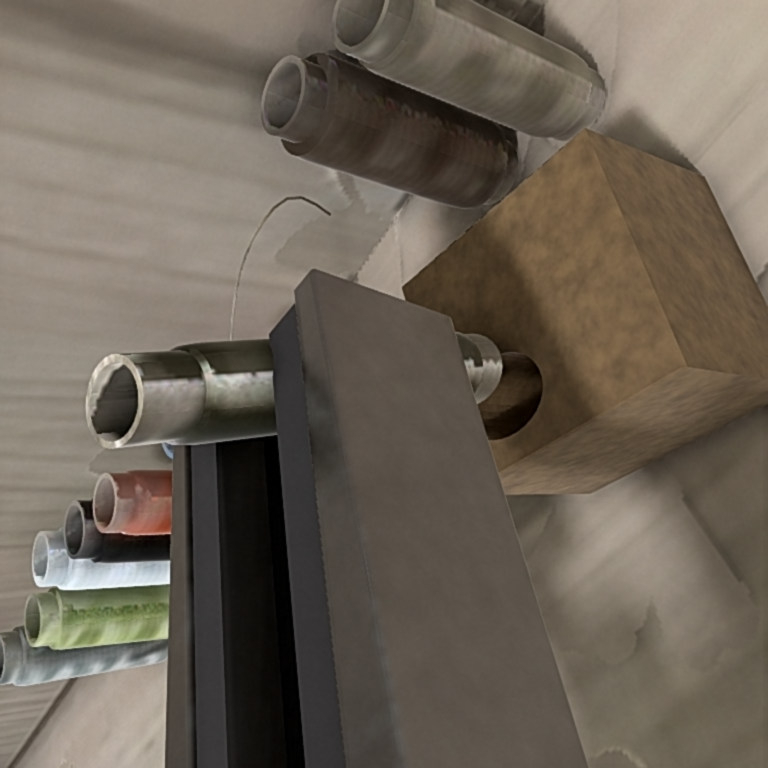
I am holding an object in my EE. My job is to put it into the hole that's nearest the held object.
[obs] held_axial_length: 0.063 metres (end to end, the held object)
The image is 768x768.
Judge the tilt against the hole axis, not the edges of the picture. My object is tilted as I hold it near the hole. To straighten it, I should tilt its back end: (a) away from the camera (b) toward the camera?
a
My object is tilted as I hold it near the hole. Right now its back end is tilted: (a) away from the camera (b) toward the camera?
b
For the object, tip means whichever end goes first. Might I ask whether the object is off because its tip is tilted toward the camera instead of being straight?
No
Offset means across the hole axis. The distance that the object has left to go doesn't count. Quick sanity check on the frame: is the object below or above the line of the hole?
Above
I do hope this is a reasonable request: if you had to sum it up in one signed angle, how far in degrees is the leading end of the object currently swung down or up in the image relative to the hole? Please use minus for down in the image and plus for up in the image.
+8°
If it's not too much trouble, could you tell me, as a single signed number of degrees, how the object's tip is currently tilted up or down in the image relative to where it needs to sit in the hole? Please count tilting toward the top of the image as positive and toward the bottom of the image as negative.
+8°
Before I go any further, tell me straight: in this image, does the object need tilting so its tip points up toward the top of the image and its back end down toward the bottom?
No
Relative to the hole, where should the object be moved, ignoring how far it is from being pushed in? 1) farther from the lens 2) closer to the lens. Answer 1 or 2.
2
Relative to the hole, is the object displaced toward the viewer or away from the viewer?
Away from the viewer
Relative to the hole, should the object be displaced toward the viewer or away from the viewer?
Toward the viewer
